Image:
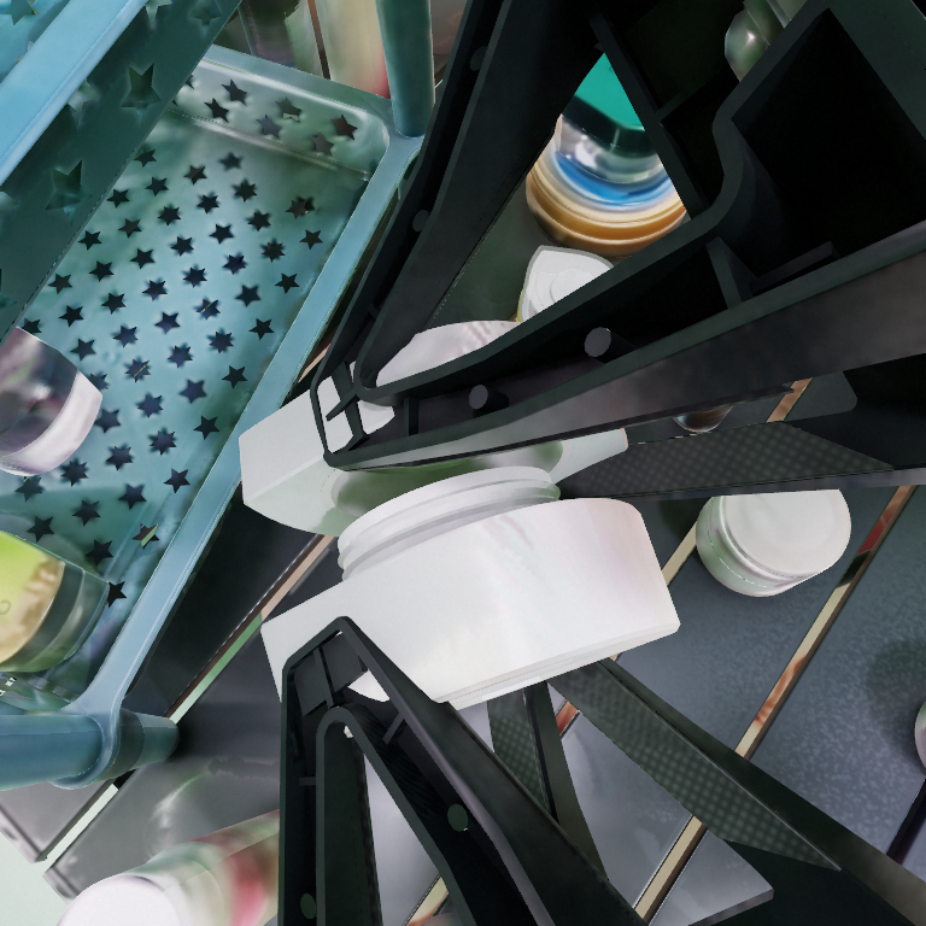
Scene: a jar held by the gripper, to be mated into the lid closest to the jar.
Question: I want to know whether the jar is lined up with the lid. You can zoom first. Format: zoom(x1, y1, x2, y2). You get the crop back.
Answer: zoom(170, 300, 630, 760)
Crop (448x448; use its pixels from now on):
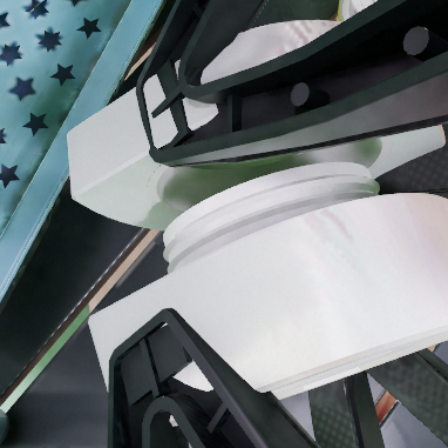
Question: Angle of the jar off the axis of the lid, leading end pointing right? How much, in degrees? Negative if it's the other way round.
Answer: -5.7
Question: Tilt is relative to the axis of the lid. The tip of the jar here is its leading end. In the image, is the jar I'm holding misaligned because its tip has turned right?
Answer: No
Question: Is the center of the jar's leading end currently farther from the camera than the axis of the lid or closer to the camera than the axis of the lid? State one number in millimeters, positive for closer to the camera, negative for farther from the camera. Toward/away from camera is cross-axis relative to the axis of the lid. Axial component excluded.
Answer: -1.8
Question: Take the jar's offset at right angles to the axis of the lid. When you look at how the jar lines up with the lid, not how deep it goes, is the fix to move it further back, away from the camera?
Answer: No
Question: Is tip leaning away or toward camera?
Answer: toward
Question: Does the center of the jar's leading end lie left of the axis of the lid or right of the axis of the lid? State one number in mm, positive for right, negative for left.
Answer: -1.7
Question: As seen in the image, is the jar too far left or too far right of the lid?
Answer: Too far left
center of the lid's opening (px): [271, 174]
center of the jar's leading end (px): [268, 209]
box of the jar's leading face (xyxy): [163, 161, 369, 250]
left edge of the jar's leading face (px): [165, 243]
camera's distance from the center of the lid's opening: 12.2 cm
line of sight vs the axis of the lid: 69.0 degrees
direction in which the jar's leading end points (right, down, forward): [-0.31, -0.89, 0.32]
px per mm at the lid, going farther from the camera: 2.2
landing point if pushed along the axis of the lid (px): [262, 180]
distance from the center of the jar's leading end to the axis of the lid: 2.5 mm
